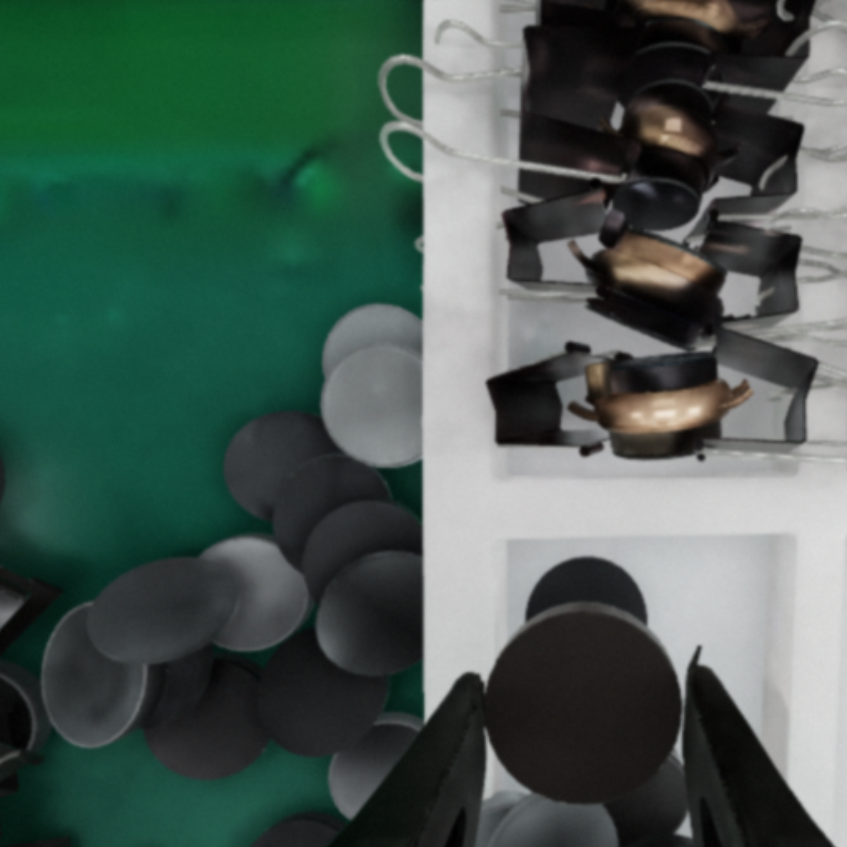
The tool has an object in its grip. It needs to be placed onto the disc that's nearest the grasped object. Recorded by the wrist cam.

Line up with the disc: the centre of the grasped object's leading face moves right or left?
right
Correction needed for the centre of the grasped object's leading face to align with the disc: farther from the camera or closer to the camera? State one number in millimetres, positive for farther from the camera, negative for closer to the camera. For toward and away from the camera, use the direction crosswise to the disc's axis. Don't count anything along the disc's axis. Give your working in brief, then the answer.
Leading end at [584, 691], disc at [587, 621]
Gap along the axis ≈ 76.7 mm
Pushed straight on, it lands at [570, 583]
Its miss has a component of 40.7 px closer to the camera
Scale that way ≈ 3.05 px/mm
Offset = 40.7 / 3.05 = 13.3 mm
So: +13.3
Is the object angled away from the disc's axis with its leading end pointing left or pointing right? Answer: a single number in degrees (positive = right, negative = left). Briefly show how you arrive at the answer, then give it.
Leading end at [584, 691]
10 mm back along its center line: [582, 719]
If it were straight, that would be at [587, 719]
The difference has a component of 5.1 px left
At about 6.04 px/mm, that's 5.1 / 6.04 = 0.8 mm
Its tail end leans asin(0.8 / 10) = 5° that way, so its leading end points right
So: +5
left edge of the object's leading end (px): [493, 705]
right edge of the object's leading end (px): [674, 677]
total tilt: 5°
